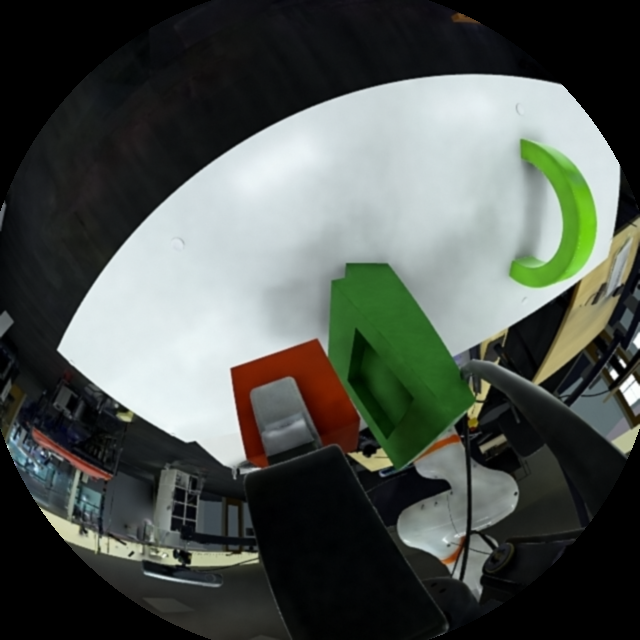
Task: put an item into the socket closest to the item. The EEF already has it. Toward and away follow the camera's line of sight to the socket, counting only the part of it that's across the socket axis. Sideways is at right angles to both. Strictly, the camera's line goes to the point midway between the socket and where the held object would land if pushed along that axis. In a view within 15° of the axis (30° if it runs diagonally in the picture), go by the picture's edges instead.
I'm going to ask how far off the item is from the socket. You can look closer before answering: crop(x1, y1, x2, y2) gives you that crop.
crop(210, 240, 490, 520)
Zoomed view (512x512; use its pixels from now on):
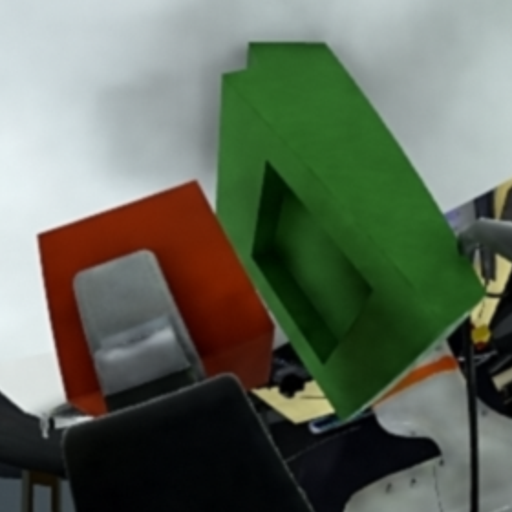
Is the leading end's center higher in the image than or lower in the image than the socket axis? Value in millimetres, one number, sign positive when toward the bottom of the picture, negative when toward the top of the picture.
-2.4
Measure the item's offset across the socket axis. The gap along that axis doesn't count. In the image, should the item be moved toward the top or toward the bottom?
Bottom
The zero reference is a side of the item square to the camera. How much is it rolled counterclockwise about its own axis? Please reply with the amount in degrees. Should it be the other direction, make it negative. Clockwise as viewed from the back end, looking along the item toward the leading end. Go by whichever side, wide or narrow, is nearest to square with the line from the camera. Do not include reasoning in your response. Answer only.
27
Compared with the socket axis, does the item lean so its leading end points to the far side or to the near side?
near side
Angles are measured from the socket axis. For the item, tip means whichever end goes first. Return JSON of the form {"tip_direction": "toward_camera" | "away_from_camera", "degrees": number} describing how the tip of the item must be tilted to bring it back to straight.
{"tip_direction": "away_from_camera", "degrees": 8}
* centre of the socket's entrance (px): (298, 269)
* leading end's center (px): (235, 288)
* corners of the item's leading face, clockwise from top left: (197, 177), (276, 326), (269, 382), (211, 265)
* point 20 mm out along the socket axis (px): (244, 293)
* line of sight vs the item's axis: 81°
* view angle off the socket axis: 65°
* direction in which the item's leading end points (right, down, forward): [0.93, -0.31, 0.20]
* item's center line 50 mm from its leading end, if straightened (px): (78, 344)
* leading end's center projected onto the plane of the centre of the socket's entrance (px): (295, 263)
